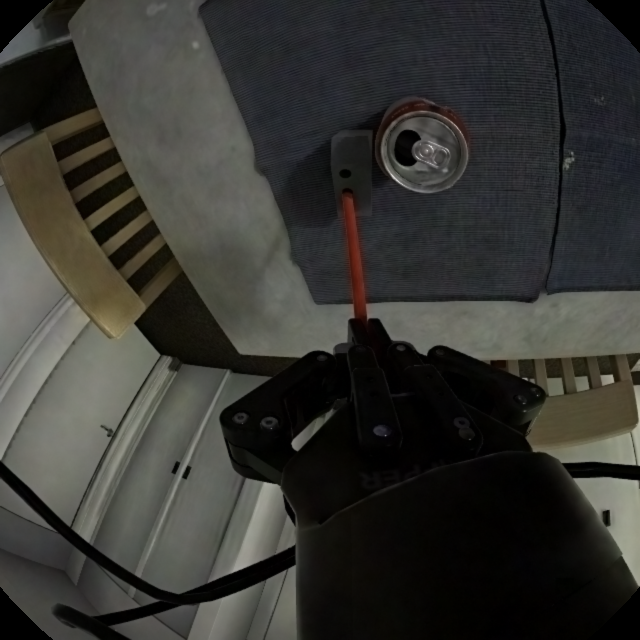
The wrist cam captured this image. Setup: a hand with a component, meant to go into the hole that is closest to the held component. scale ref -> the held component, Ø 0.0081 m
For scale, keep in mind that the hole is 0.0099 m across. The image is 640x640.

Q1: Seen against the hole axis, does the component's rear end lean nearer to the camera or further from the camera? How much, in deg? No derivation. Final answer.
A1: nearer, 1°

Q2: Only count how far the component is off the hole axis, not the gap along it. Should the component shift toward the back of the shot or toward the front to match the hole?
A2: Toward the back

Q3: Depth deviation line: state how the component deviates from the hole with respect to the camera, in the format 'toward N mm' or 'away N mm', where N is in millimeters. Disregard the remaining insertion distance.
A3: toward 4 mm

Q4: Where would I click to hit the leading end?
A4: (346, 194)

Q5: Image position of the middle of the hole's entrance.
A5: (347, 192)

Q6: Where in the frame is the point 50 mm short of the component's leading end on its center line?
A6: (352, 241)

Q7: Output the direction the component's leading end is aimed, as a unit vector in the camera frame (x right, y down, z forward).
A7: [-0.03, -0.93, 0.37]

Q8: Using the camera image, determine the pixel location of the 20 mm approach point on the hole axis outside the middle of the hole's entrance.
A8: (347, 208)

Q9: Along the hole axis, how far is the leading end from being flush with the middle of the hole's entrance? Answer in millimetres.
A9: 8 mm

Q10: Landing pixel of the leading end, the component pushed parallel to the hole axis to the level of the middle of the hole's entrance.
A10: (346, 188)

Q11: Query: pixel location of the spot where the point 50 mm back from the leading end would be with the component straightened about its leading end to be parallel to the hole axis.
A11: (347, 241)
